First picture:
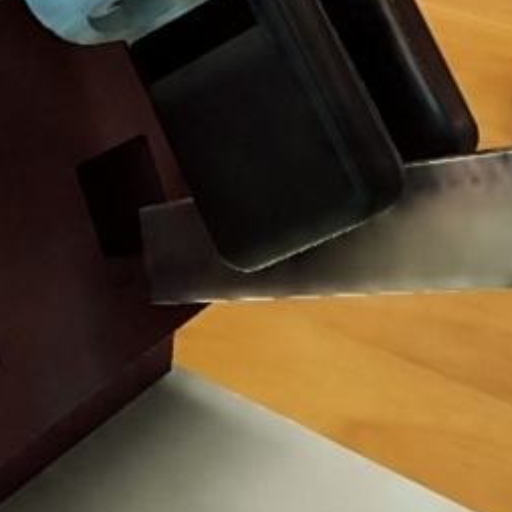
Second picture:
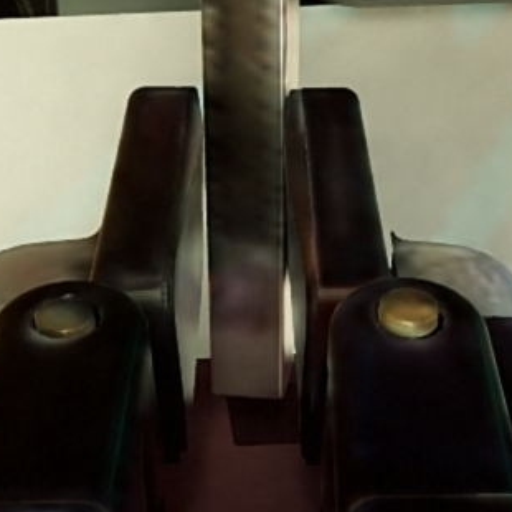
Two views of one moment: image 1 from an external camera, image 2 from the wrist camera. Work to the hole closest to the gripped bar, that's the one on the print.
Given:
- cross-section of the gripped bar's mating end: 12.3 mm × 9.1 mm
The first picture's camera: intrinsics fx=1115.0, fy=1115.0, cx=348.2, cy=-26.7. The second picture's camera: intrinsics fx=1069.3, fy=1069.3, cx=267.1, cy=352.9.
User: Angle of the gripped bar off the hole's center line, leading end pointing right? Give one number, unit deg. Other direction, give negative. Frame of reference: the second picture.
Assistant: 0
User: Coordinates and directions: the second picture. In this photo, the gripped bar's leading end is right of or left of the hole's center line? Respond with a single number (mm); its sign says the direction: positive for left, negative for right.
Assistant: 3.1
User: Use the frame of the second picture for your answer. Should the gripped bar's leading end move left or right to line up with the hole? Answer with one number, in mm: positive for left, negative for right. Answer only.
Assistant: -3.1
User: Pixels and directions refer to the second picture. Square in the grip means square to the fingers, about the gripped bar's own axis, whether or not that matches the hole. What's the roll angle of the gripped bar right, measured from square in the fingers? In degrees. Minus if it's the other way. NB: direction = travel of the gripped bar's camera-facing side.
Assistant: -8
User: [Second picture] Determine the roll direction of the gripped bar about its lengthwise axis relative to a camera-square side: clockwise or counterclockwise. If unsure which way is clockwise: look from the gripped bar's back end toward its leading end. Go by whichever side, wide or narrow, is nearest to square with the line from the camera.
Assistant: clockwise
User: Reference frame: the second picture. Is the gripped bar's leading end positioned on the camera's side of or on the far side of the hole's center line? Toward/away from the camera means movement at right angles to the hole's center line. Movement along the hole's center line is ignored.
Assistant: far side
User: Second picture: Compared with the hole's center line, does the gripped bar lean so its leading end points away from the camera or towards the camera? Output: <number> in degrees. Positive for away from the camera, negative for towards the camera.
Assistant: 0
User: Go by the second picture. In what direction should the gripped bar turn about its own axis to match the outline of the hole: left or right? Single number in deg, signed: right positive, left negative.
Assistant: 14
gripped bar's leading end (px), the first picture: (168, 250)
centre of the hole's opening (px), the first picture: (130, 209)
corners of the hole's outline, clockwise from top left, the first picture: (74, 166), (144, 130), (182, 248), (115, 293)
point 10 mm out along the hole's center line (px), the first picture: (193, 200)
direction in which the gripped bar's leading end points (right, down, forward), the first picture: [-0.81, 0.21, 0.55]
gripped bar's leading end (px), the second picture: (253, 379)
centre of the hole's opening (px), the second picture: (278, 412)
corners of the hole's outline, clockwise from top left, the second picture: (224, 385), (317, 380), (337, 441), (234, 447)
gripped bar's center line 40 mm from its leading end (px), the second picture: (252, 58)
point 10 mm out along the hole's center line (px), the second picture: (278, 338)
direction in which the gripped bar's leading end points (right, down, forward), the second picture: [0.00, 0.90, 0.44]
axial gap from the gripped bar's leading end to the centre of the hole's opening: 1.4 mm
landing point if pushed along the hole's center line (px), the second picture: (253, 388)
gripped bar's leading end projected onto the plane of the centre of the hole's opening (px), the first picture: (160, 250)
